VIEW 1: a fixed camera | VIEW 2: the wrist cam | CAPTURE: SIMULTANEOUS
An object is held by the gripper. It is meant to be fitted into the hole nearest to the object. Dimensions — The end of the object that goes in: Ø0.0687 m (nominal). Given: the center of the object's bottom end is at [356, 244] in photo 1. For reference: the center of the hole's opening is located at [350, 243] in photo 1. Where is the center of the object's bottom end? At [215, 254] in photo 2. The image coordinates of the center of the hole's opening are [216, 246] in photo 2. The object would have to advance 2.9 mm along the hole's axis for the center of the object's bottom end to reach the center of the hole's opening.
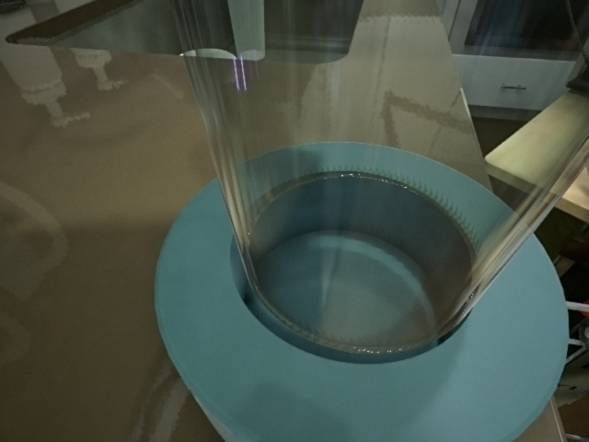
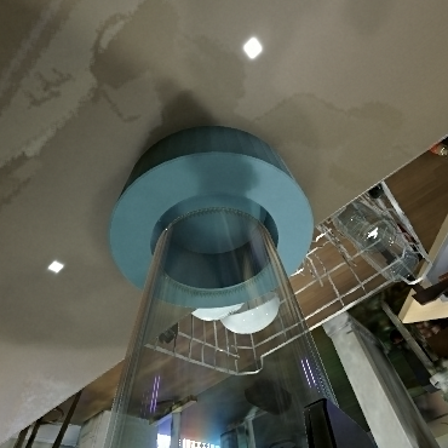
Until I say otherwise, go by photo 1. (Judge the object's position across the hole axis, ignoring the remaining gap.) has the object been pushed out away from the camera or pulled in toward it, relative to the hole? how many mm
pulled in toward the camera, 2.4 mm
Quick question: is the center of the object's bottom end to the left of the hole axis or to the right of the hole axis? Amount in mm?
1.8 mm right
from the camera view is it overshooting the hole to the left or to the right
to the right
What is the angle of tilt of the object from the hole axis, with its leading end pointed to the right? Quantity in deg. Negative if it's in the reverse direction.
0
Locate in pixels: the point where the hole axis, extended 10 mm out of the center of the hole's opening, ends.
[354, 219]
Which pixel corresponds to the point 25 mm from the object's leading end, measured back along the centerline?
[368, 174]
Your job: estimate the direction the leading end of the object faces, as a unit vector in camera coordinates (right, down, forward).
[0.02, 0.71, 0.71]
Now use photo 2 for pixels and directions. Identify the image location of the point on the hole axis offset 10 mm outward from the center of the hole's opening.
[217, 259]
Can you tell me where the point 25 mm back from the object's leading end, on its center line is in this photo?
[218, 290]
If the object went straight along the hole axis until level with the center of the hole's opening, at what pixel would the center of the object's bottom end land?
[215, 250]
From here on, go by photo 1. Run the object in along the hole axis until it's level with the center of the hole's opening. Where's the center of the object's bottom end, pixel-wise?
[355, 250]
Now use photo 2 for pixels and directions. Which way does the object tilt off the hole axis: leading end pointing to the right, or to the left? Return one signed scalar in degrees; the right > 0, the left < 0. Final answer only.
0
